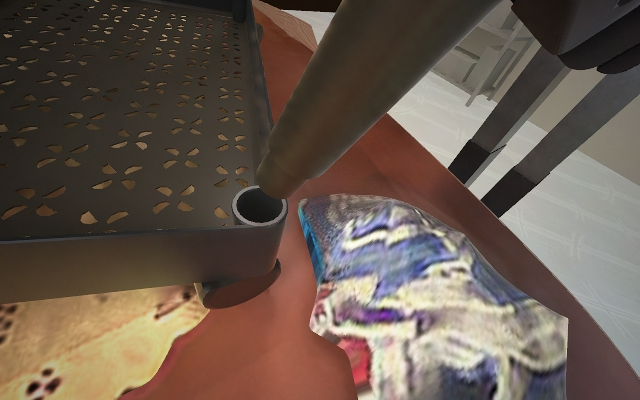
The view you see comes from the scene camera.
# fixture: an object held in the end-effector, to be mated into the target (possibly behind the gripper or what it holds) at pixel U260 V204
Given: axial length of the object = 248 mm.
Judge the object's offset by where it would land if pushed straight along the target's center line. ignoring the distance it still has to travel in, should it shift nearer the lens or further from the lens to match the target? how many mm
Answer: nearer the lens, 2 mm
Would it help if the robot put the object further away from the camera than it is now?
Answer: No
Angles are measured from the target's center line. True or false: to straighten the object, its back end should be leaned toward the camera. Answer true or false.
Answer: false
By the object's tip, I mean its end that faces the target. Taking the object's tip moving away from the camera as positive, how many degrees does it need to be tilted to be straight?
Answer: -17°
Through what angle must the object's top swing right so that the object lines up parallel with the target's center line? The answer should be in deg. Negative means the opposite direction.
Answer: -15
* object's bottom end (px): [277, 179]
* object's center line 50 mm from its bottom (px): [385, 39]
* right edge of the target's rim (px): [282, 206]
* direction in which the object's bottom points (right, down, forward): [-0.46, 0.38, 0.80]
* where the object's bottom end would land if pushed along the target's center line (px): [274, 200]
